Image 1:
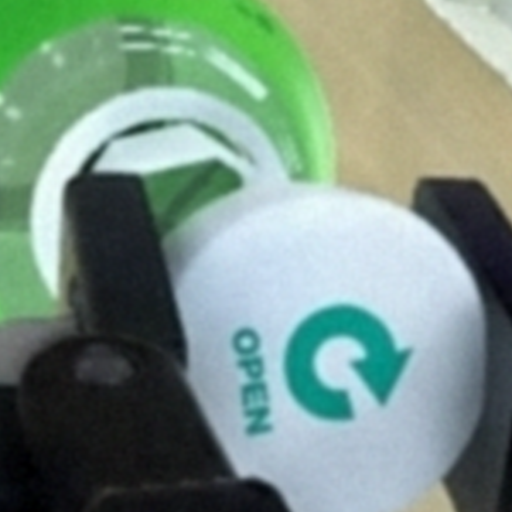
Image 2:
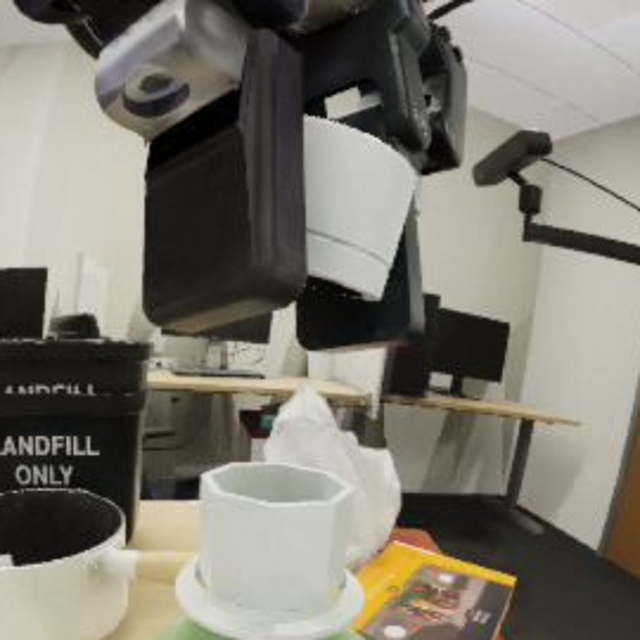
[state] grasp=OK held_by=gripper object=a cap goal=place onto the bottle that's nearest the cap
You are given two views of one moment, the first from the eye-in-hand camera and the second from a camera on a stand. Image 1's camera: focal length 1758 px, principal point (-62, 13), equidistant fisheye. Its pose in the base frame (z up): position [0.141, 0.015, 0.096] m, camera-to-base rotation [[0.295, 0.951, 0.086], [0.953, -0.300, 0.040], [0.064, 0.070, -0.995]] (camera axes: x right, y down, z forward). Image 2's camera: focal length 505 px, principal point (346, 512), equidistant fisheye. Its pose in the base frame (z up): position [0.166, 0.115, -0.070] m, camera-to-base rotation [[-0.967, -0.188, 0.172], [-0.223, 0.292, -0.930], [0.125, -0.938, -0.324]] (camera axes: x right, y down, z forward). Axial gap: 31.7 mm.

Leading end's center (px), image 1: (281, 338)
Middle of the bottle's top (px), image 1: (197, 252)
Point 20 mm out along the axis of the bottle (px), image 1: (238, 292)
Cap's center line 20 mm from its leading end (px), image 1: (326, 363)
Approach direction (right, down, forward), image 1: [-0.06, -0.07, 1.00]
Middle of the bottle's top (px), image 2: (277, 481)
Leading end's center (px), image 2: (283, 275)
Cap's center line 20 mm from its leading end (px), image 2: (321, 155)
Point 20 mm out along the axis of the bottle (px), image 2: (289, 353)
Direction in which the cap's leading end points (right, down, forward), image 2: [-0.28, 0.90, 0.33]
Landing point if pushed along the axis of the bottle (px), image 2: (262, 479)
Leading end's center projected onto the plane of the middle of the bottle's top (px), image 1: (209, 268)
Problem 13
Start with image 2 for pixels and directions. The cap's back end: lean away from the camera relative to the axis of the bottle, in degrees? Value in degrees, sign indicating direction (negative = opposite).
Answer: -2
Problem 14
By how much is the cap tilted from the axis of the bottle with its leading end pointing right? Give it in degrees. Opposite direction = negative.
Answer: -9
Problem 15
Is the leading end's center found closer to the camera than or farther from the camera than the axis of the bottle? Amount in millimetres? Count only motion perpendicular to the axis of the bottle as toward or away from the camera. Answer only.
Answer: Closer, 0.1 mm
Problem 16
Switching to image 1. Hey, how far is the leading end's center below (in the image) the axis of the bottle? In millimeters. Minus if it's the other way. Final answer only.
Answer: +1.8
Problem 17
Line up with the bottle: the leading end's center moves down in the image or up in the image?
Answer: Up
